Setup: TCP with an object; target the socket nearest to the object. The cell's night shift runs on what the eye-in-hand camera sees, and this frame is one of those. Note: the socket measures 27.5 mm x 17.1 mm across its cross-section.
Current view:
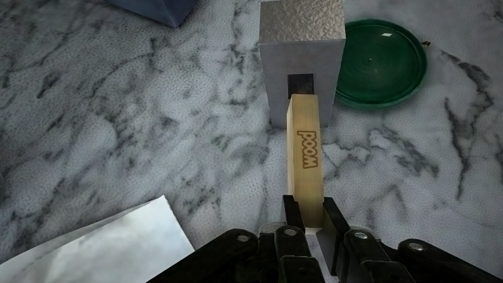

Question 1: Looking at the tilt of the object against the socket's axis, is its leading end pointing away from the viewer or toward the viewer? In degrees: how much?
Toward, 1°
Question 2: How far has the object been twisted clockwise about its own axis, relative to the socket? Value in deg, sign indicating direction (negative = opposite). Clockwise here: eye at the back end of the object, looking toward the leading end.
9
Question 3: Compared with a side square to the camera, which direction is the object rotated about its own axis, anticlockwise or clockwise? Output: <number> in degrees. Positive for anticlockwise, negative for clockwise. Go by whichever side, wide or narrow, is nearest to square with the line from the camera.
-11
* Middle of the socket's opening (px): x=301, y=87
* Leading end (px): x=301, y=104
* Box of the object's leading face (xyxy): [286, 93, 317, 115]
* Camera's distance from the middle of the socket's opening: 20.2 cm
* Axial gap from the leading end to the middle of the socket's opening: 12.3 mm
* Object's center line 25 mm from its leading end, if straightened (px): x=301, y=142
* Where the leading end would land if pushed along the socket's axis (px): x=300, y=87
